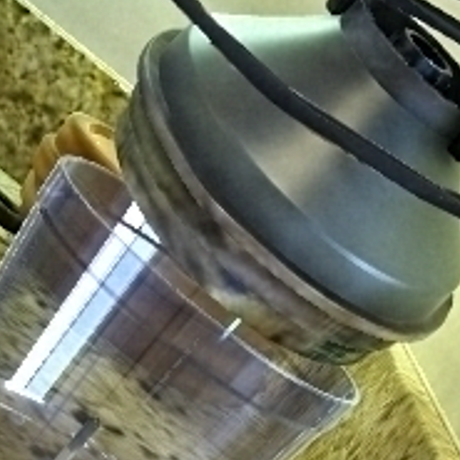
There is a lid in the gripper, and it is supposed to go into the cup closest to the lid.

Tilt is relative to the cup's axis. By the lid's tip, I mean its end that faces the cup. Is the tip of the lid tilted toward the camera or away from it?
away

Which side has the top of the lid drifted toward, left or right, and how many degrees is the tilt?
Right, 5°

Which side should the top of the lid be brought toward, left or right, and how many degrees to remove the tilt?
Left, 5°

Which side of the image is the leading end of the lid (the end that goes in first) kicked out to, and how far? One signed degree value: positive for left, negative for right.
5°
